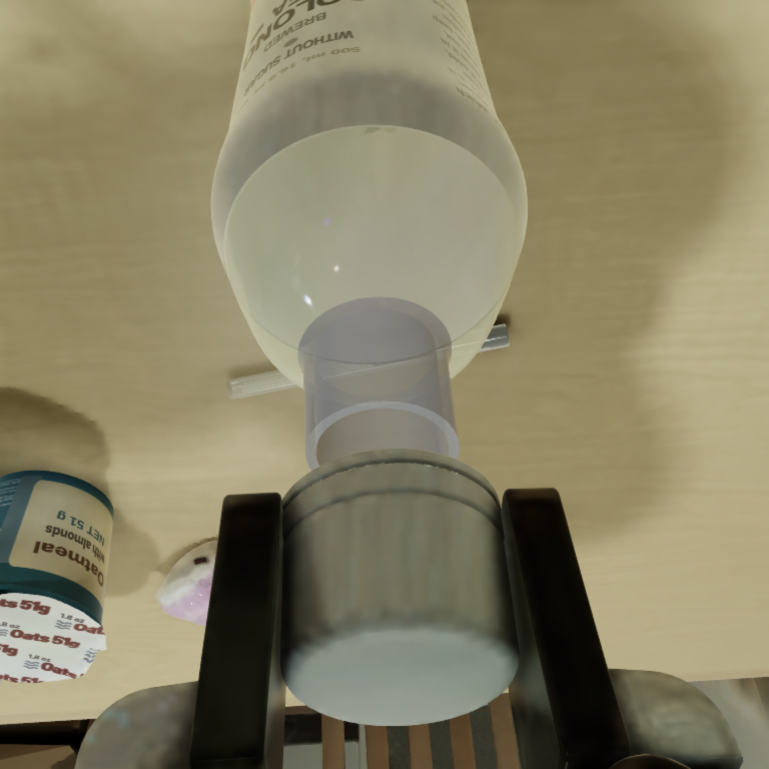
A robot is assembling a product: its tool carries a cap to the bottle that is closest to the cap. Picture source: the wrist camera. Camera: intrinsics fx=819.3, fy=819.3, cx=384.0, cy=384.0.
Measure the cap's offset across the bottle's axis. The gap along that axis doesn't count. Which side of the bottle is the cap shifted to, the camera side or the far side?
The camera side, 6 mm.

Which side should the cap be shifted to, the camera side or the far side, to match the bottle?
The far side, 6 mm.

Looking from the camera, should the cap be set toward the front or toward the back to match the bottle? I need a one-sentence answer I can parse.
It should be set toward the back.
